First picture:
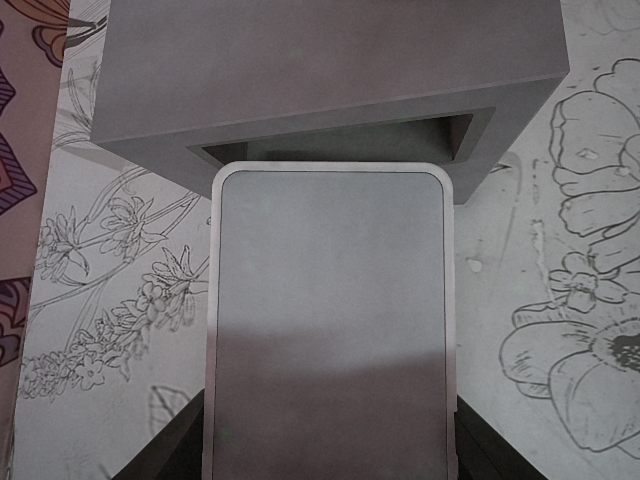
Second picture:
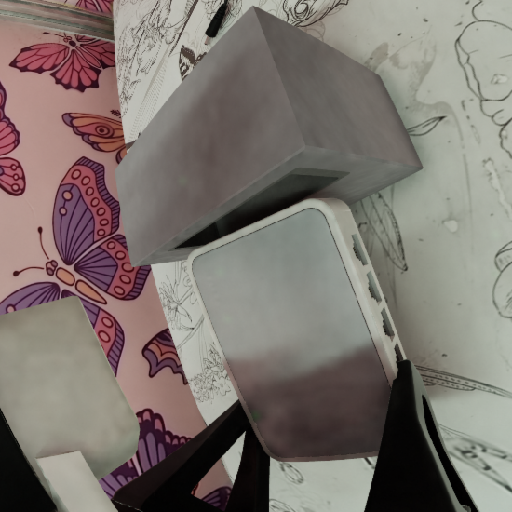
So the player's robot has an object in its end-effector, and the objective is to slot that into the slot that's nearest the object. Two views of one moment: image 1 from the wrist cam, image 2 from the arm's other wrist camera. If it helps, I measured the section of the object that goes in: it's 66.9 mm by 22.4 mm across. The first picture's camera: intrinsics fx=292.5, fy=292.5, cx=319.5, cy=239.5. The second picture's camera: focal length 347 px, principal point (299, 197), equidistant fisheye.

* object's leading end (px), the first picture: (331, 172)
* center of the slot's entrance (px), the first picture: (332, 155)
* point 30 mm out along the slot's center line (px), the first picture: (331, 255)
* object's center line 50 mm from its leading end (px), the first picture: (329, 334)
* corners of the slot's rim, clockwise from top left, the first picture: (199, 147), (474, 112), (453, 162), (245, 180)
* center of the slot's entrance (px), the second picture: (247, 217)
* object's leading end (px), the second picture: (258, 225)
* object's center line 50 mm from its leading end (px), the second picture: (304, 346)
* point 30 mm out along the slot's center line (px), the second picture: (271, 294)
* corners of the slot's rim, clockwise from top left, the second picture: (173, 248), (290, 174), (341, 177), (222, 242)
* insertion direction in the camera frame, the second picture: [-0.31, -0.92, 0.24]
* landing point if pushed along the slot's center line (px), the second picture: (255, 217)
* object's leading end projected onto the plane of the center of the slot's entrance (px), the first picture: (331, 163)
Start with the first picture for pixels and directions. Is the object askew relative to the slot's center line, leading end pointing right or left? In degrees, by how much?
0°
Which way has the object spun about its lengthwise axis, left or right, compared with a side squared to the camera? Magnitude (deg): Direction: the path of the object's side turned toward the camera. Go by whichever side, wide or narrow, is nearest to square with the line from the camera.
right, 1°
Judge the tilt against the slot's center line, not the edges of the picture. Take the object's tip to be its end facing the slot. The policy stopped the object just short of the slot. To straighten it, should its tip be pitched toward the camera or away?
Its tip should be pitched away from the camera.
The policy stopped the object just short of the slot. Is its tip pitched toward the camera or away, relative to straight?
Its tip is pitched toward the camera.
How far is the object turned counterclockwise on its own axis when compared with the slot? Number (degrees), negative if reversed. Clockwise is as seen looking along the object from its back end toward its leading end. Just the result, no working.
-14
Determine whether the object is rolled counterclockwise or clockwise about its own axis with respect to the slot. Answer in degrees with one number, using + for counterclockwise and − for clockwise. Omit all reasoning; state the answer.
-14
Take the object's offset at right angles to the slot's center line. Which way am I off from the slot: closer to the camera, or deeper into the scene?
Deeper into the scene.
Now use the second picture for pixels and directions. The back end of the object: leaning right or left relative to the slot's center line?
right
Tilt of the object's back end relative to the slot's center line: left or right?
right
